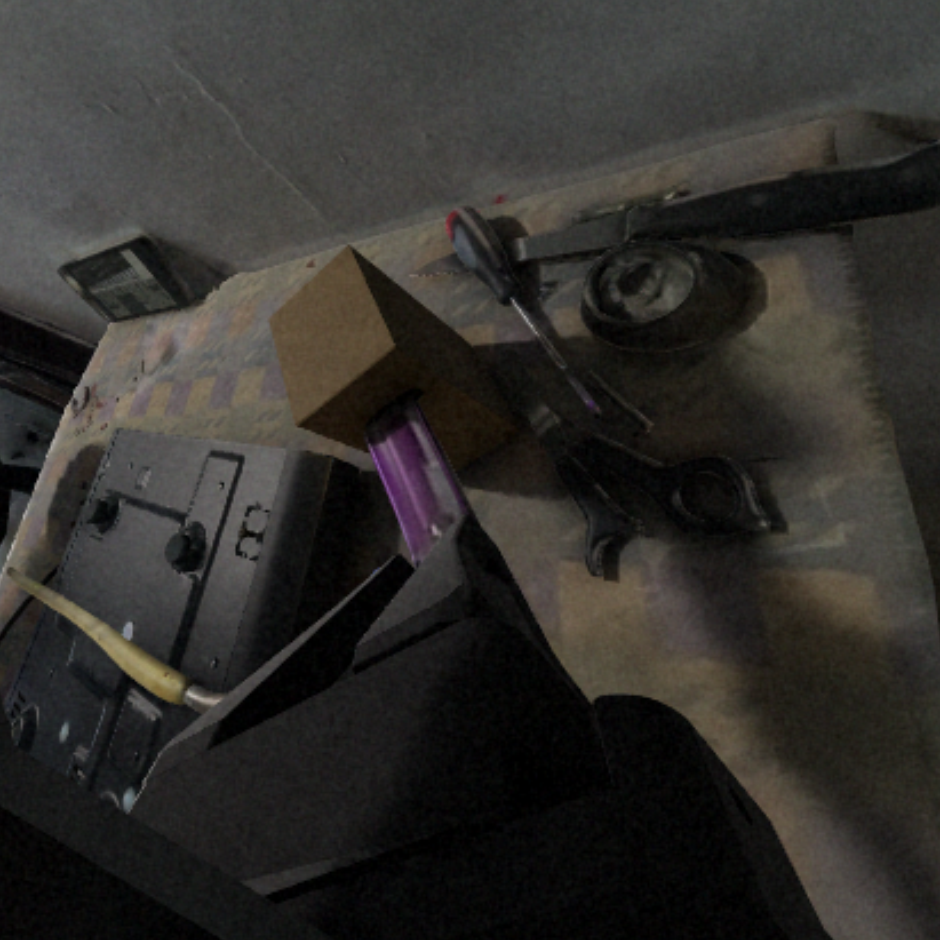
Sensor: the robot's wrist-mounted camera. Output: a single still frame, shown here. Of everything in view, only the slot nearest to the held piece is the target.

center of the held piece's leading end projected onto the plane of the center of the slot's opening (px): (385, 409)
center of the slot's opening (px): (393, 409)
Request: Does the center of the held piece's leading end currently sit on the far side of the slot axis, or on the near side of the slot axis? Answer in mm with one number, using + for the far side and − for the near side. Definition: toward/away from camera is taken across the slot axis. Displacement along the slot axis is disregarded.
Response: -2.0
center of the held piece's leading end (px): (388, 417)
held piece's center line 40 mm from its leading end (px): (436, 528)
